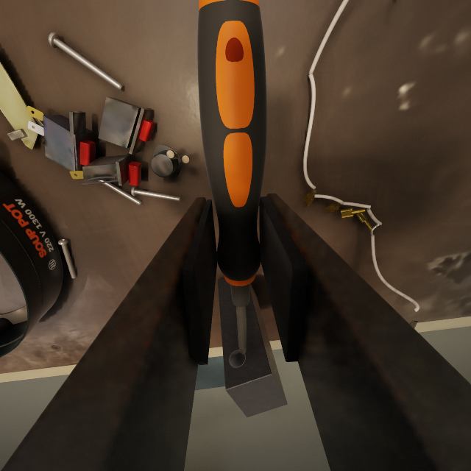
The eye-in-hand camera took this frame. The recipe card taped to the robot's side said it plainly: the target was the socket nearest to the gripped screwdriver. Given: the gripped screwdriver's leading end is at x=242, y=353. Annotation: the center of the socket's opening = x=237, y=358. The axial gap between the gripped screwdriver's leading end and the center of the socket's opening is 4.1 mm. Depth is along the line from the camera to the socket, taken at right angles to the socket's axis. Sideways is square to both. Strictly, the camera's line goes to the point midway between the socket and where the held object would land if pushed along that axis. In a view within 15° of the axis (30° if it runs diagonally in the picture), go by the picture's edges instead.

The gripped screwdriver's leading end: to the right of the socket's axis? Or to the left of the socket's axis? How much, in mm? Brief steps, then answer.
Leading end at x=242, y=353, socket at x=237, y=358
Gap along the axis ≈ 4.1 mm
Pushed straight in, it lands at x=245, y=356
Its miss has a component of 7.4 px right
Scale that way ≈ 1.66 px/mm
Offset = 7.4 / 1.66 = 4.5 mm
Final answer: Right, 4.5 mm

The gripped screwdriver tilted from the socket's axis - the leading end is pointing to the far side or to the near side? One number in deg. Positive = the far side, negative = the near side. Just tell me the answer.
10

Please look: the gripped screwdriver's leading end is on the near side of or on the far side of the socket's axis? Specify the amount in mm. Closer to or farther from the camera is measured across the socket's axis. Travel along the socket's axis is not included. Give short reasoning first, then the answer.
Leading end at x=242, y=353, socket at x=237, y=358
Gap along the axis ≈ 4.1 mm
Pushed straight in, it lands at x=245, y=356
Its miss has a component of 3.7 px to the near side
Scale that way ≈ 1.45 px/mm
Offset = 3.7 / 1.45 = 2.6 mm
Final answer: Near side, 2.6 mm

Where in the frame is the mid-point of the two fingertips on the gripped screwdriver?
x=237, y=229

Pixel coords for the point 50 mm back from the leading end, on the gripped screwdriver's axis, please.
x=240, y=295

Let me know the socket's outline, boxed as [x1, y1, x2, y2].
[229, 350, 245, 366]

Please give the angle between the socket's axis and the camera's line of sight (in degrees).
35 degrees

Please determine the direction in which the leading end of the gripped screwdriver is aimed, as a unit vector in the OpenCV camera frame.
[0.04, 0.85, 0.52]

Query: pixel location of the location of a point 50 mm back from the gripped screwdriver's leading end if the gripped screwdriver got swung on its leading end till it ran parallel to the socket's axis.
x=210, y=299
